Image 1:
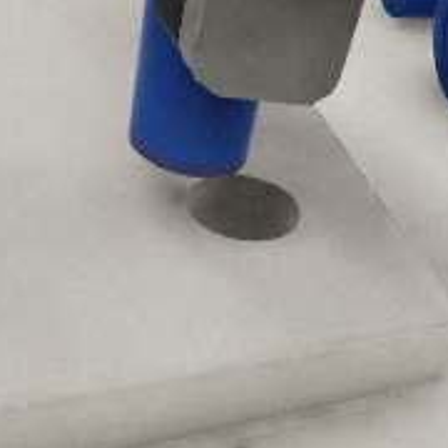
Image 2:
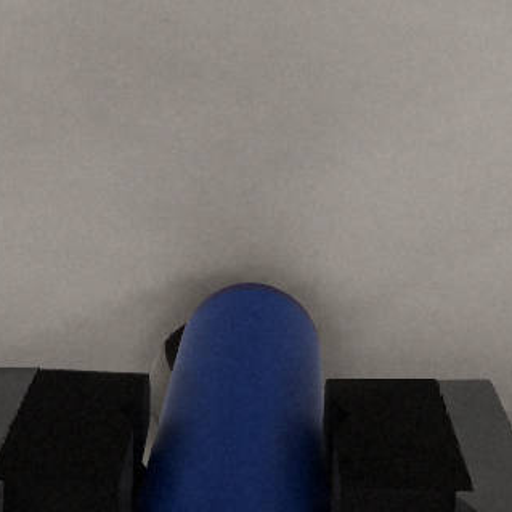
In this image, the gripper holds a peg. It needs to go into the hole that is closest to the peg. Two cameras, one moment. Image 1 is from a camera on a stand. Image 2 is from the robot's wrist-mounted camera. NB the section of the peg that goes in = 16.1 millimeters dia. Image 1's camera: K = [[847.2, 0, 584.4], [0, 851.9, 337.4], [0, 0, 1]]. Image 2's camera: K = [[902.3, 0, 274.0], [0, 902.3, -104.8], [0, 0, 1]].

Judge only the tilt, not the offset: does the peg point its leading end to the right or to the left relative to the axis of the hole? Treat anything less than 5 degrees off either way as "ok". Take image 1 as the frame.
ok

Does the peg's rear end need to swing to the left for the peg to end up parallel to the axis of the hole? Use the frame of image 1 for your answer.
yes

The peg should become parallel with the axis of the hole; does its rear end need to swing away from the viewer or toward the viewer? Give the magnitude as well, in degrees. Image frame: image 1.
toward, 2 degrees

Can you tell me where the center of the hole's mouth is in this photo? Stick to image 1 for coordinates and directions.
[244, 206]

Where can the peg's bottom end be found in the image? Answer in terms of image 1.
[189, 148]

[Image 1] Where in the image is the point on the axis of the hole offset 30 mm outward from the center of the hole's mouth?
[268, 26]

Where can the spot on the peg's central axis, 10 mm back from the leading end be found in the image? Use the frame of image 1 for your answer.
[198, 87]

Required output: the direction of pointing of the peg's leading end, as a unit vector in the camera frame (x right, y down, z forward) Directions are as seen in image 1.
[-0.40, 0.72, 0.56]

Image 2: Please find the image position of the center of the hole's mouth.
[217, 388]

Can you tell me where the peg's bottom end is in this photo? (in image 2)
[250, 352]

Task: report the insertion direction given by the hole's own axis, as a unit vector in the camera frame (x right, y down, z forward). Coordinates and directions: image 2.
[0.02, 0.09, 1.00]

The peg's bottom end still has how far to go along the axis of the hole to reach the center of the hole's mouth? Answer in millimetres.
8.0 mm

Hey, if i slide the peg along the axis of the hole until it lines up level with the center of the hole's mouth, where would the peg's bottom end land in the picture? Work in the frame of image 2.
[253, 325]

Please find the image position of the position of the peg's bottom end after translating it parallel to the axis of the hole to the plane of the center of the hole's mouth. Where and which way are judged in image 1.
[185, 192]
